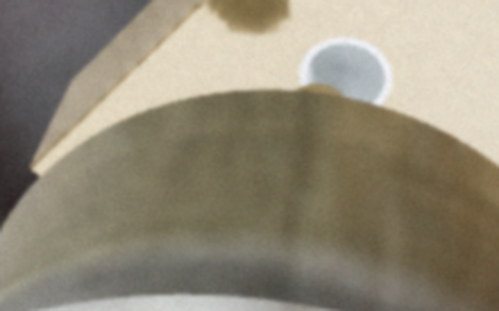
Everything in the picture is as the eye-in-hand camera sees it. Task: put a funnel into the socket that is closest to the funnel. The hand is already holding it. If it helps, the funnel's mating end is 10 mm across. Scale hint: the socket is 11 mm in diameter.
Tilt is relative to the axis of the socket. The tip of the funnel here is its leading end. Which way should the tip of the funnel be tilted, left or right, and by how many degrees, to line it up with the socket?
Right, 2 degrees
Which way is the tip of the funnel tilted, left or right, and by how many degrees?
Left, 2 degrees
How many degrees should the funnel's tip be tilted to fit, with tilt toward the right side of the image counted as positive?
2°
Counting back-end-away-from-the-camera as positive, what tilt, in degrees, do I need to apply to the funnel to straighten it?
10 degrees
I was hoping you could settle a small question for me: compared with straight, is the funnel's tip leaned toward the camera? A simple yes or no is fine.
No
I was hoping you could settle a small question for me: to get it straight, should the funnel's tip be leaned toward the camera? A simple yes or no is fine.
Yes
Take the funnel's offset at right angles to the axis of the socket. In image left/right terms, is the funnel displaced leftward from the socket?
Yes
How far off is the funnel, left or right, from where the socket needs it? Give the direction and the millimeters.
2.8 mm left
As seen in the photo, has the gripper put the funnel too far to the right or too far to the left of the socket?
It has put it too far to the left.
